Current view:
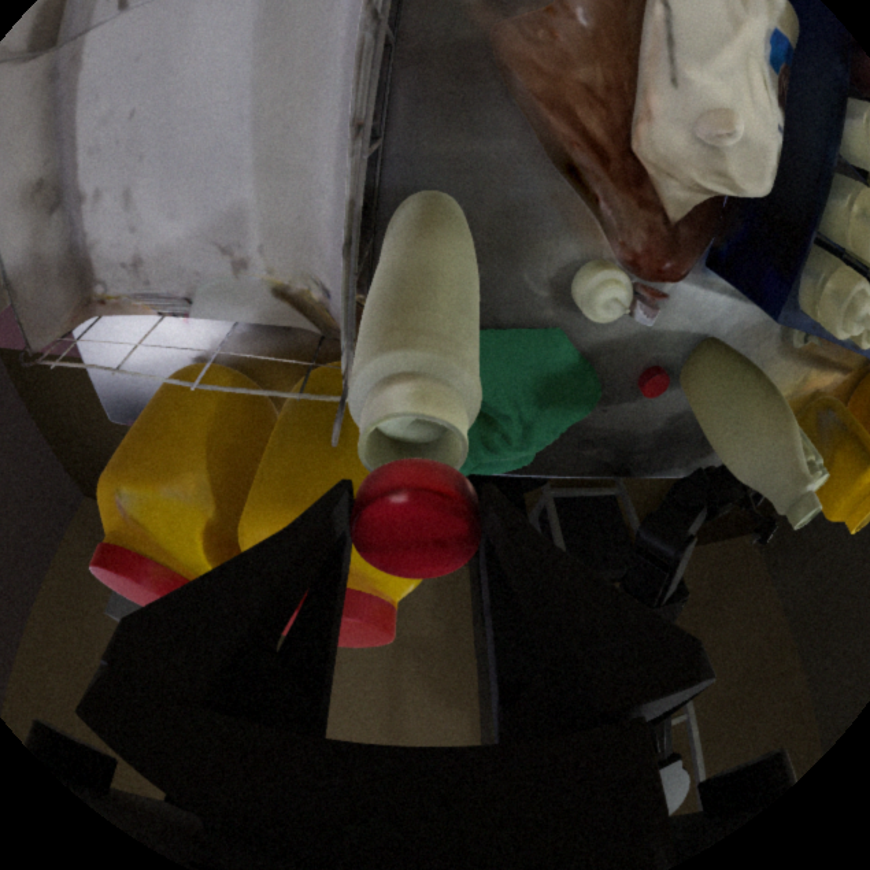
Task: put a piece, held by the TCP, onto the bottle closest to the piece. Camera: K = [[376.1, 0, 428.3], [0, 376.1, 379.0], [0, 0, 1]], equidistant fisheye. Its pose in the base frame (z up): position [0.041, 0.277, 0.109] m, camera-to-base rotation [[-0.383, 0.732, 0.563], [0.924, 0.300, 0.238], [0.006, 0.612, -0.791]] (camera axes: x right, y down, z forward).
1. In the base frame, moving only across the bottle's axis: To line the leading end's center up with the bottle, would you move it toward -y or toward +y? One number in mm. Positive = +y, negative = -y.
-7.0
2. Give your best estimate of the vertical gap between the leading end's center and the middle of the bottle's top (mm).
9.2
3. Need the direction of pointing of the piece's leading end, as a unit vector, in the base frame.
[0.27, 0.12, -0.96]
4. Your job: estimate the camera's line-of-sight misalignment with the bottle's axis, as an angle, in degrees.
49
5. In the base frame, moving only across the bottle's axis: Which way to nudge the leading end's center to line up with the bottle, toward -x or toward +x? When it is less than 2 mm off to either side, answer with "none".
-x
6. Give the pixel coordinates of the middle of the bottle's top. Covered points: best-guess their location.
(412,453)
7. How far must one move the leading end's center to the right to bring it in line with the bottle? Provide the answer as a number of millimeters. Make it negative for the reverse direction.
-1.7
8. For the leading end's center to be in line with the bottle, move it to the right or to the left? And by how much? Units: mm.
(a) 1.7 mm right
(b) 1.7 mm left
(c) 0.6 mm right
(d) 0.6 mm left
b
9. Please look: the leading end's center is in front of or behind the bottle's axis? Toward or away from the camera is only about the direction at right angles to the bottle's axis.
Behind
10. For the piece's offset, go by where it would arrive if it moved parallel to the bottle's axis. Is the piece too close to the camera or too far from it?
Too far
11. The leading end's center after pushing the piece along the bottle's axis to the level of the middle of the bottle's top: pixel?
(417,485)
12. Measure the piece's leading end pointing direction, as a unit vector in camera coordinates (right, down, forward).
[0.00, -0.35, 0.94]
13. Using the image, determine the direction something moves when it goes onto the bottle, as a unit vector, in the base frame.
[0.00, 0.00, -1.00]
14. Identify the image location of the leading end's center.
(416,509)
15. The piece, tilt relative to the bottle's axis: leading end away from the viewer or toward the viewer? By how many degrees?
17° away
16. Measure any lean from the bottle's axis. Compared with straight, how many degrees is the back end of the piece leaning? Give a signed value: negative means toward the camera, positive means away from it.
-17°
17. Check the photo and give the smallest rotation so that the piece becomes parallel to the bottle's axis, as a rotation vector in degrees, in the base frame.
[-7, 16, 0]
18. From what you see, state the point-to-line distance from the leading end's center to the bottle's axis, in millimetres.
16.0
